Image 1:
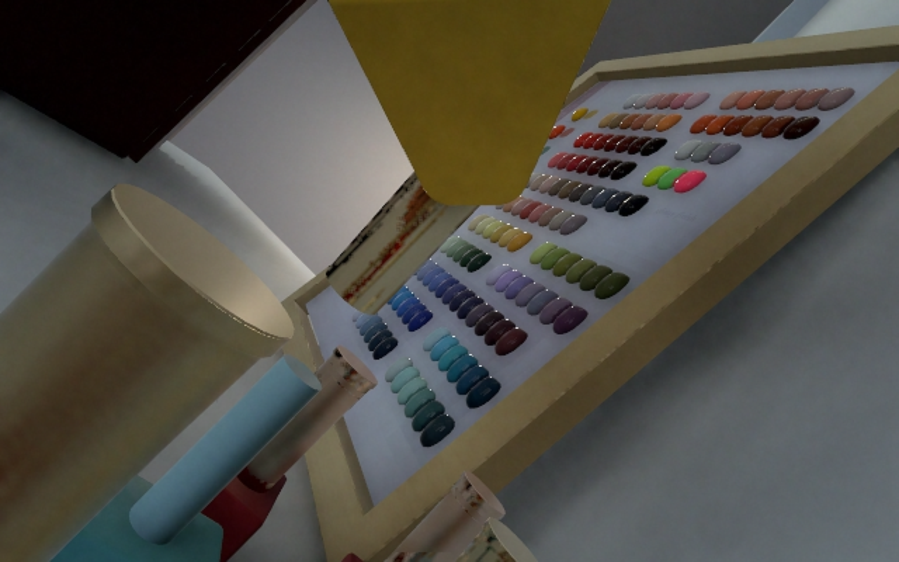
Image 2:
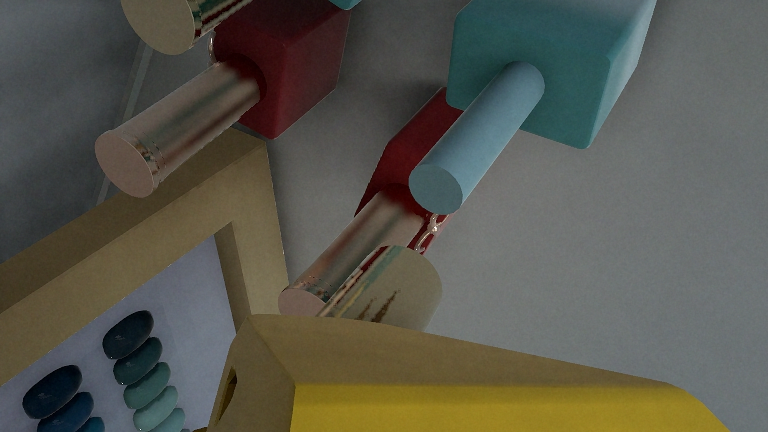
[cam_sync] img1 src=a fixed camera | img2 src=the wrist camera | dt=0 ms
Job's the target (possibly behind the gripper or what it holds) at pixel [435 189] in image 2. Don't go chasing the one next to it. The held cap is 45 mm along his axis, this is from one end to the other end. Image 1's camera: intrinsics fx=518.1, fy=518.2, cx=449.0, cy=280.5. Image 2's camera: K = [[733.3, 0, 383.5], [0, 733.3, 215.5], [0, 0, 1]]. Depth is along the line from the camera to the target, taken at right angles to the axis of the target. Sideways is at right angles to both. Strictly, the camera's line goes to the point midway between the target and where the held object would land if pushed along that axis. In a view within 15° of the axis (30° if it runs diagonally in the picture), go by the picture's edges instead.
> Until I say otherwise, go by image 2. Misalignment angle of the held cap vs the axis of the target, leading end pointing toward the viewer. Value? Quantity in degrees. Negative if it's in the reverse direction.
-14

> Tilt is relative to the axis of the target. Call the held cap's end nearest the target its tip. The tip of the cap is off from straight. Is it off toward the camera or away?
away

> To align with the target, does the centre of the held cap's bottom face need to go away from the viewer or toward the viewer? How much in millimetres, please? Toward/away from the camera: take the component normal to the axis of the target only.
Toward, 3.3 mm

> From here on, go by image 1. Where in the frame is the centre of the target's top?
(303, 372)

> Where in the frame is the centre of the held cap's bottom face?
(352, 291)

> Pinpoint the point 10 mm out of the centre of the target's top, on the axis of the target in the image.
(342, 333)

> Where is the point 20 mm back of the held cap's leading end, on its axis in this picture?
(422, 215)

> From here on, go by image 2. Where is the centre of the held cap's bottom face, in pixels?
(400, 284)

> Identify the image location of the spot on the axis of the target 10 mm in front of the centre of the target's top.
(405, 226)

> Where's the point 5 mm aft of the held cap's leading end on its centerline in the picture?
(388, 302)

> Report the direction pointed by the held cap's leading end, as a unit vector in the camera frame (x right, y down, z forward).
[0.36, -0.41, 0.84]

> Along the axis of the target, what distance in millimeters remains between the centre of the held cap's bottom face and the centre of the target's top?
16.4 mm

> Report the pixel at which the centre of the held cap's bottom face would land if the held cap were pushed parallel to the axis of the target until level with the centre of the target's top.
(449, 219)

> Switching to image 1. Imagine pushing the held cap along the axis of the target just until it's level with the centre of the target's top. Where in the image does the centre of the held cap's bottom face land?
(290, 352)

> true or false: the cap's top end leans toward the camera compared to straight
true
